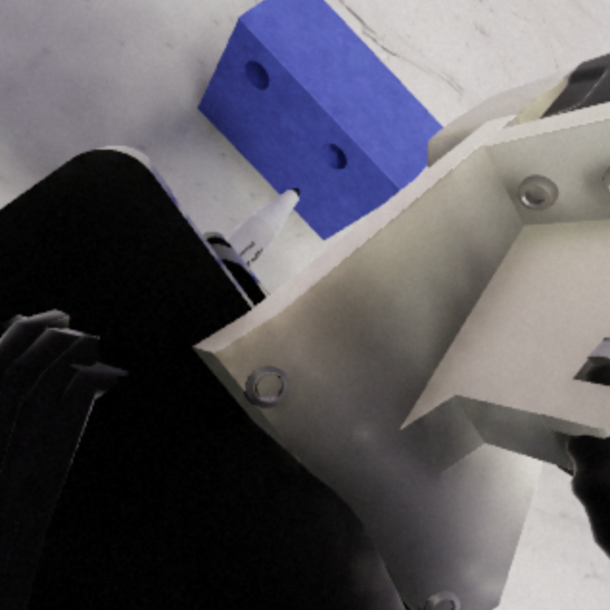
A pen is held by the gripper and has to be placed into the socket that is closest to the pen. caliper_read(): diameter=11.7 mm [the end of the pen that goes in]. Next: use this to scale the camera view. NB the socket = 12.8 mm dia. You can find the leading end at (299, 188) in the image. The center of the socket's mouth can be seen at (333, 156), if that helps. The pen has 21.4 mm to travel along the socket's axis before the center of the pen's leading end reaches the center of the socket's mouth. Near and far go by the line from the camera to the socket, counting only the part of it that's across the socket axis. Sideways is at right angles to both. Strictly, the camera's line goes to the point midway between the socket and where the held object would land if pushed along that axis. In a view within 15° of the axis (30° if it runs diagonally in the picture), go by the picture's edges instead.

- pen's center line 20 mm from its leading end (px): (270, 218)
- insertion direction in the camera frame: [0.65, -0.63, 0.43]
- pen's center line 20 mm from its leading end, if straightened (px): (267, 220)
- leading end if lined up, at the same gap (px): (301, 187)
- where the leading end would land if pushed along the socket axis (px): (330, 158)
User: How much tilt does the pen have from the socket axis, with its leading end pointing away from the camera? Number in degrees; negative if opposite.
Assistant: +7
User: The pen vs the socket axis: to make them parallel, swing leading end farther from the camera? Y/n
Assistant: no
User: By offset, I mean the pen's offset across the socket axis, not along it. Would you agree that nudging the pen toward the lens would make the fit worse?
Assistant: No
